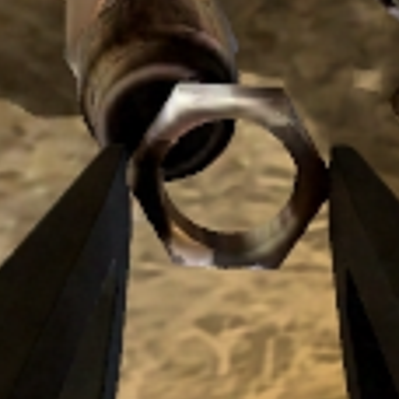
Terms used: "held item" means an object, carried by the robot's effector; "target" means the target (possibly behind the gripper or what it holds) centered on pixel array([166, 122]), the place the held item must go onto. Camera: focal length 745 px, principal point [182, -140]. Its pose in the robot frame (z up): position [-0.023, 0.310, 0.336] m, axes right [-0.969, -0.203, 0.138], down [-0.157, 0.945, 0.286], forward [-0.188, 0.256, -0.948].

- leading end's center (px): [228, 169]
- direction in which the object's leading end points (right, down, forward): [0.06, -0.12, 0.99]
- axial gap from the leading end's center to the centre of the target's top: 6 mm
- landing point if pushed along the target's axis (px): [220, 141]

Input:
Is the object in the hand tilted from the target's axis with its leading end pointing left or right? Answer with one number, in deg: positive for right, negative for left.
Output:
9

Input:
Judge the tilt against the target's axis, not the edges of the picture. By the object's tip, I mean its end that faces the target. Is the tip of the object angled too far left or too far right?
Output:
Too far right

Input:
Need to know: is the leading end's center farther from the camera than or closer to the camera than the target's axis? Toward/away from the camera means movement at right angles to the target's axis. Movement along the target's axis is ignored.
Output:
farther

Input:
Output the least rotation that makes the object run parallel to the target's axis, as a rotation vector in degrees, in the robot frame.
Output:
[-8, -13, 0]

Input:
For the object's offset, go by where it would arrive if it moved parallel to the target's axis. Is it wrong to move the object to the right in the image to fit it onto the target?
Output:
Yes

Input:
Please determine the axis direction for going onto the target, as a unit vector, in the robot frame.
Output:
[0.00, 0.00, -1.00]

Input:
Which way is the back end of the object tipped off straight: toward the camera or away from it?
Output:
The back end is tipped toward the camera.

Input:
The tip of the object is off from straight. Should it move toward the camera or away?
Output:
toward
